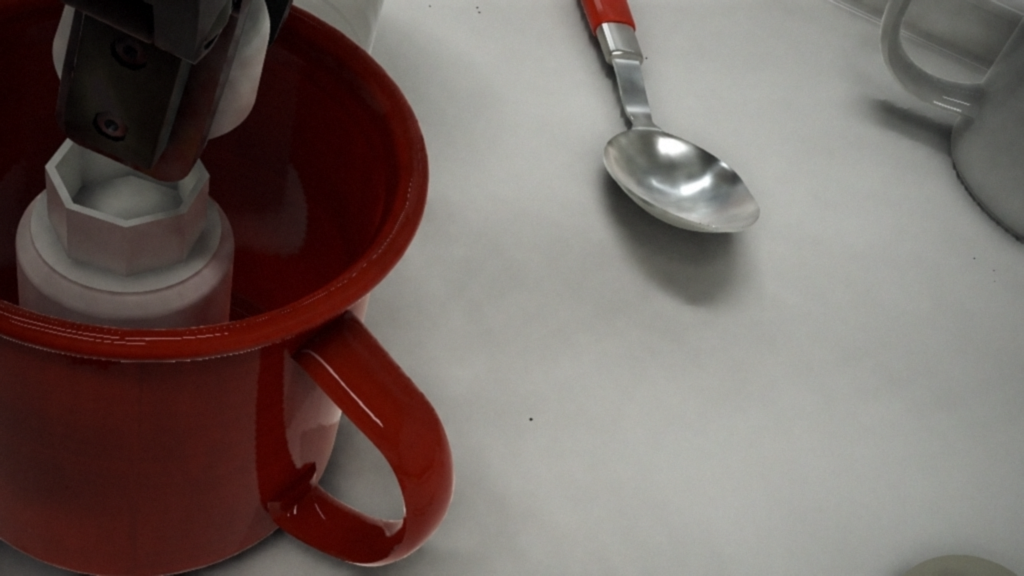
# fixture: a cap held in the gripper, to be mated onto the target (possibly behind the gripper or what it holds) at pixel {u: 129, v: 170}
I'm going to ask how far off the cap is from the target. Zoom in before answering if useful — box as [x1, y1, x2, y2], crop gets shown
[0, 0, 370, 370]
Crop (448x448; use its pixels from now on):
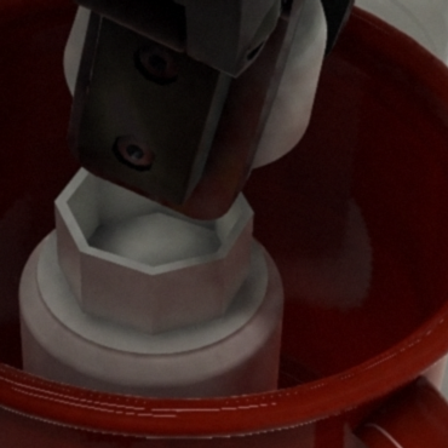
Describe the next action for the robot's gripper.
Tilt the cap's top 9° left and 6° to the far side, pivoting on its lower end. Shift the cap 4 mm left and 4 mm to the near side. Then slide it straight on.
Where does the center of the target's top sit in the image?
x=157, y=206
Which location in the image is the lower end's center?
x=191, y=81
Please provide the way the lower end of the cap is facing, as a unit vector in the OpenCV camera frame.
[-0.40, 0.57, 0.71]
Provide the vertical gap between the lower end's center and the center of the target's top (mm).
19 mm
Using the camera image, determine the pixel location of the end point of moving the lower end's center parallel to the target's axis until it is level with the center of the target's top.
x=188, y=187
